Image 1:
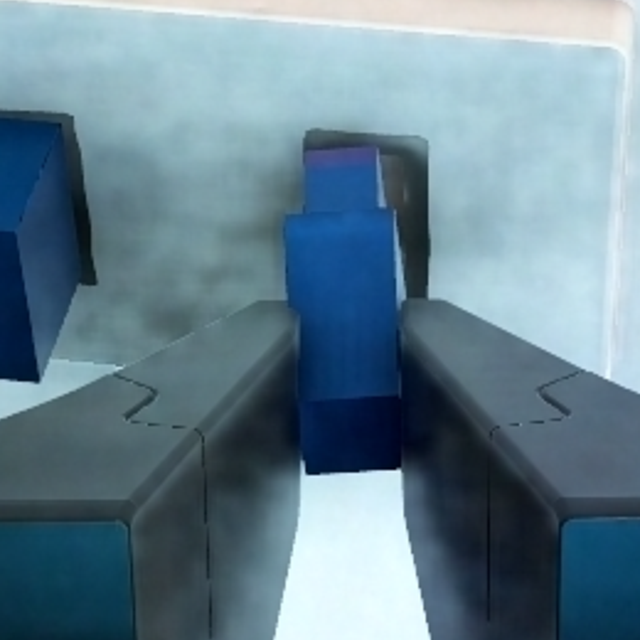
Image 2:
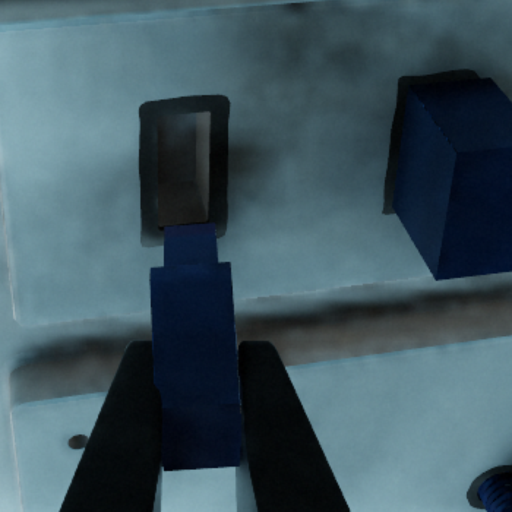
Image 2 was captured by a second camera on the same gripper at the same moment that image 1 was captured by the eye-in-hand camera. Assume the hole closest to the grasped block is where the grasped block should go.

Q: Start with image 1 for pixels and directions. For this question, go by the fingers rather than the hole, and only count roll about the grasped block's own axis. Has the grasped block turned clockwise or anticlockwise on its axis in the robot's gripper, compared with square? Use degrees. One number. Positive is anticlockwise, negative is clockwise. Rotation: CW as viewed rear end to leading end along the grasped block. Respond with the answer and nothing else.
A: 6
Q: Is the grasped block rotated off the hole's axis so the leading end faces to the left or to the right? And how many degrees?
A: 9° left
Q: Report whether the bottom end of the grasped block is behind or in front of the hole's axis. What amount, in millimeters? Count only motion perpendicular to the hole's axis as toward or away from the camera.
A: 10.0 mm in front
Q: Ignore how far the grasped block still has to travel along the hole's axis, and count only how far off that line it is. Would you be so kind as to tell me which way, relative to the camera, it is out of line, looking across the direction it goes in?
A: Toward the camera
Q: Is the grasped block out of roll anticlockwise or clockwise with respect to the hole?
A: anticlockwise
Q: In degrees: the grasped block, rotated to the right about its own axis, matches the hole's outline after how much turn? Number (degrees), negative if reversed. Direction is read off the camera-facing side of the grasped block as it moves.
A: 4
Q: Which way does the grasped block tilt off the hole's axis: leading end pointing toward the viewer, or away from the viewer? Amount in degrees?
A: 0°
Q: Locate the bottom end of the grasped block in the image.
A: (352, 219)
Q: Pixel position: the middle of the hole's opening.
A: (368, 226)
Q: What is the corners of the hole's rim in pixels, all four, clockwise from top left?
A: (328, 149), (403, 156), (406, 298), (335, 292)
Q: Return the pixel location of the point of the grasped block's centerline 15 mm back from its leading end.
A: (352, 338)
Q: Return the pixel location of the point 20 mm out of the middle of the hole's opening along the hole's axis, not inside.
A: (335, 370)
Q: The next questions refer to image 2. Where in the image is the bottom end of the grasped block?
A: (195, 280)
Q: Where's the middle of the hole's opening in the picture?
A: (184, 172)
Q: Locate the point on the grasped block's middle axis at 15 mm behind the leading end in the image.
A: (198, 364)
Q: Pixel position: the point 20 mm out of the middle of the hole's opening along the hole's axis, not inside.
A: (213, 272)
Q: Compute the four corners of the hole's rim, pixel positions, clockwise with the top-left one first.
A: (156, 115), (211, 110), (209, 225), (158, 231)
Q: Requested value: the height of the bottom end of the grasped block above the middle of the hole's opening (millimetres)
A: 10.2
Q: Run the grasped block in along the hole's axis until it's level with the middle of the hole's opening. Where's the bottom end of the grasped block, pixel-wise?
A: (182, 231)
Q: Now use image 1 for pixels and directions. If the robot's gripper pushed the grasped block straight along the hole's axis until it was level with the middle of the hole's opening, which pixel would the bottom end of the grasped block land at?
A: (368, 149)
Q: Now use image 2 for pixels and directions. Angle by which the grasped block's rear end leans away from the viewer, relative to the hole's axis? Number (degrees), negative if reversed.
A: -4
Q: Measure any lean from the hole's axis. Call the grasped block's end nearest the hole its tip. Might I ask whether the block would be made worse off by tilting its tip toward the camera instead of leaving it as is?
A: No
